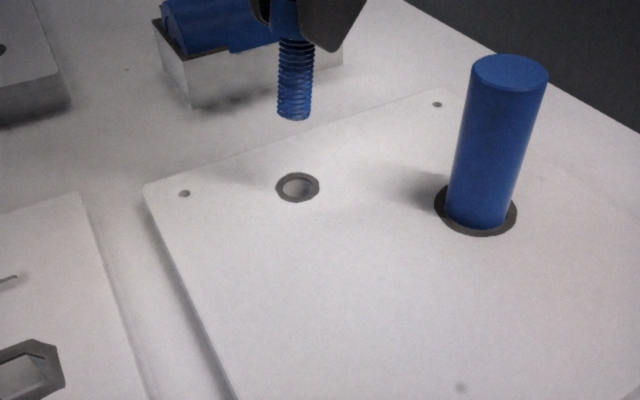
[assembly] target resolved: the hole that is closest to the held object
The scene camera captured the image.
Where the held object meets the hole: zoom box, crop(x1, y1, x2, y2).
crop(130, 0, 380, 250)
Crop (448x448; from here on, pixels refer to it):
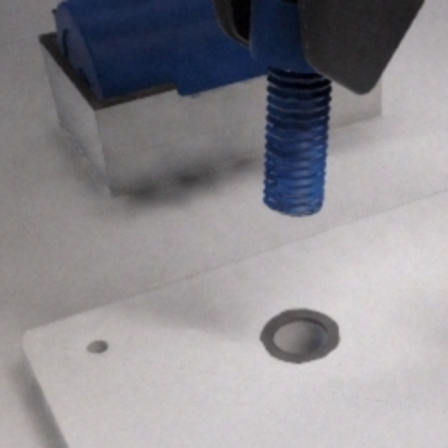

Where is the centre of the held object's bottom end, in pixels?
(293,204)

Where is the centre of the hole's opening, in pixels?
(300,335)

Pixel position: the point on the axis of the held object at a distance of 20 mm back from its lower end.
(302,58)

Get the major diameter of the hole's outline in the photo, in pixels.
56 px

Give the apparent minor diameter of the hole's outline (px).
36 px

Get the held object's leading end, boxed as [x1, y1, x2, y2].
[263, 191, 323, 218]

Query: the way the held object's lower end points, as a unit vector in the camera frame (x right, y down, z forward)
[-0.09, 0.81, 0.57]

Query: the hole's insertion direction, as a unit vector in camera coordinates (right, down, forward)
[0.02, 0.73, 0.68]

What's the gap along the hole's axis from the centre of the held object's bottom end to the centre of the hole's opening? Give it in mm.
26 mm

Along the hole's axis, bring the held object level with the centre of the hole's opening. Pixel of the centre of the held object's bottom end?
(301,347)

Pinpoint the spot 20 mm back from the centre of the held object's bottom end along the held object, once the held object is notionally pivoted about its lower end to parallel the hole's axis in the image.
(284,65)

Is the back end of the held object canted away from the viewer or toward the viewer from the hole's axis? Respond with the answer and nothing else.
Away

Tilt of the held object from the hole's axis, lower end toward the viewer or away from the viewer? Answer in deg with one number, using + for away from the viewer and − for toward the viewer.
-7

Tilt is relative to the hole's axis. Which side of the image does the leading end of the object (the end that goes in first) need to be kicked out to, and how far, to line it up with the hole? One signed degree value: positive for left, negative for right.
-7°

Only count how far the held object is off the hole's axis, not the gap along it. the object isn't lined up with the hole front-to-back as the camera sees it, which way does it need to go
back, away from the camera

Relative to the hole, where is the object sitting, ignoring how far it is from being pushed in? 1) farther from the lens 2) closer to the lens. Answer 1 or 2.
2
